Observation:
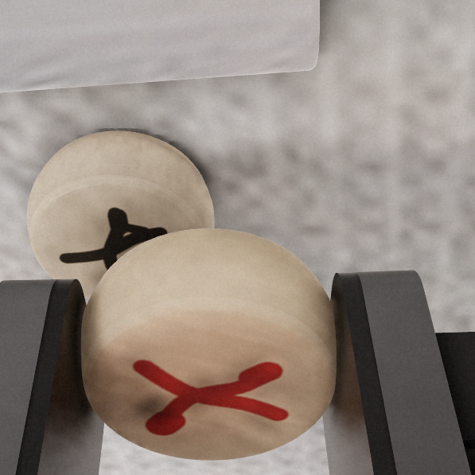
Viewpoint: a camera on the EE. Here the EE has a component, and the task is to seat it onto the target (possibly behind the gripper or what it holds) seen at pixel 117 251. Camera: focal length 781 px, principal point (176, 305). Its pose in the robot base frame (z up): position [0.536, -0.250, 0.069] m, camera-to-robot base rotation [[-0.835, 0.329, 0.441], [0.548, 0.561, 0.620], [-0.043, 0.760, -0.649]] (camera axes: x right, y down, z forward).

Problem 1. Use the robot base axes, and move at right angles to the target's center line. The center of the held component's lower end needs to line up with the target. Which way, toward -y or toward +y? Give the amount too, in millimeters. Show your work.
Move to the right ≈ -11.1 mm, along [-0.79, 0.61, 0.00]
Move away from the viewer ≈ 13.3 mm, along [0.61, 0.79, 0.00]
y: -11.1 × 0.61 + 13.3 × 0.79 = 3.7 mm
Answer: +y, 3.7 mm
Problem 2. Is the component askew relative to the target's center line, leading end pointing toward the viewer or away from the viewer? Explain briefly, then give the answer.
Leading end at (208, 309)
10 mm back along its center line: (208, 386)
If it were straight, that would be at (207, 390)
The difference has a component of 3.9 px toward the viewer
At about 6.11 px/mm, that's 3.9 / 6.11 = 0.6 mm
Its rear end leans asin(0.6 / 10) = 3° that way, so its leading end points away from the viewer
Answer: Away
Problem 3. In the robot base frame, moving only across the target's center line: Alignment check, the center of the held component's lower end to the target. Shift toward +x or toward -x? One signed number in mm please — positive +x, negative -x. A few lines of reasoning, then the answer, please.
Move to the right ≈ -11.1 mm, along [-0.79, 0.61, 0.00]
Move away from the viewer ≈ 13.3 mm, along [0.61, 0.79, 0.00]
x: -11.1 × -0.79 + 13.3 × 0.61 = 16.9 mm
Answer: 16.9
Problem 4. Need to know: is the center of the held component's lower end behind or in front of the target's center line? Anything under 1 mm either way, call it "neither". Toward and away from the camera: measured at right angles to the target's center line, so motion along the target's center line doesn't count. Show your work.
Leading end at (208, 309), target at (117, 251)
Gap along the axis ≈ 20.1 mm
Pushed straight on, it lands at (211, 180)
Its miss has a component of 77.9 px toward the viewer
Scale that way ≈ 5.84 px/mm
Offset = 77.9 / 5.84 = 13.3 mm
Answer: In front
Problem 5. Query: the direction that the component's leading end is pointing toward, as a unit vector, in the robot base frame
[0.04, 0.05, -1.00]
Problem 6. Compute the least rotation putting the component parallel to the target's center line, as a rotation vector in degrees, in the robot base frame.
[-3, 2, 0]
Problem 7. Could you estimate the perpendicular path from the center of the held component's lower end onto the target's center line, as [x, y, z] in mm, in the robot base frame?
[16.9, 3.9, 0.0]
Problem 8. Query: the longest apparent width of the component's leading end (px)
233 px
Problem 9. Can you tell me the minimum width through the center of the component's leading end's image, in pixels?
161 px
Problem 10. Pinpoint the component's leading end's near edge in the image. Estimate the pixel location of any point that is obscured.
(222, 220)
